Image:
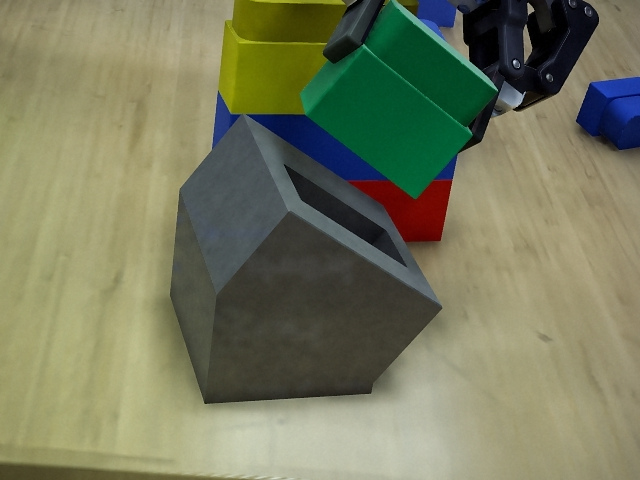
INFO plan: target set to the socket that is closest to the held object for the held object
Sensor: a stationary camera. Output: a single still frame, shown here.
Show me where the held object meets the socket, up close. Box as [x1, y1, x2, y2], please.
[170, 0, 510, 340]
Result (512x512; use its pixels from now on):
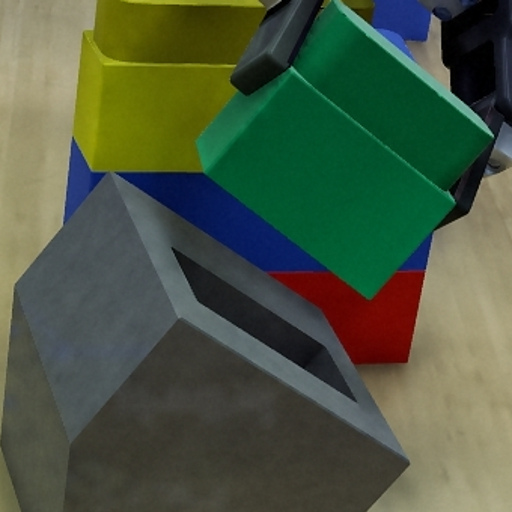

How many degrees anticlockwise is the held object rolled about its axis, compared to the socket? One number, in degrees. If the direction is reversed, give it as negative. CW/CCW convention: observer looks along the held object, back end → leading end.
-13

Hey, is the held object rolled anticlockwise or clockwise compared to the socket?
clockwise

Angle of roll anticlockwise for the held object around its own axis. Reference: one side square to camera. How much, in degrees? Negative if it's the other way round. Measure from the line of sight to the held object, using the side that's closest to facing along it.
+18

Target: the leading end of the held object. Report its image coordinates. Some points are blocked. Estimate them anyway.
[281, 220]

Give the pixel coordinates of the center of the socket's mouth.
[264, 325]

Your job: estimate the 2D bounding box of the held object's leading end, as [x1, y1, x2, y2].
[194, 140, 370, 302]

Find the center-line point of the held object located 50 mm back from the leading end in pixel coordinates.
[395, 90]

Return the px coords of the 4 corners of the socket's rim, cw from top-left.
[169, 245], [325, 346], [358, 404], [197, 301]

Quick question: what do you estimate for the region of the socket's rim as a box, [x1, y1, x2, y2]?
[169, 245, 358, 404]

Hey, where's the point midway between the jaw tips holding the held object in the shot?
[345, 160]

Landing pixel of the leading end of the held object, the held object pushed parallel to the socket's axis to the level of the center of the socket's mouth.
[222, 288]

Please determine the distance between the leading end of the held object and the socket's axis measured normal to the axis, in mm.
16.3 mm
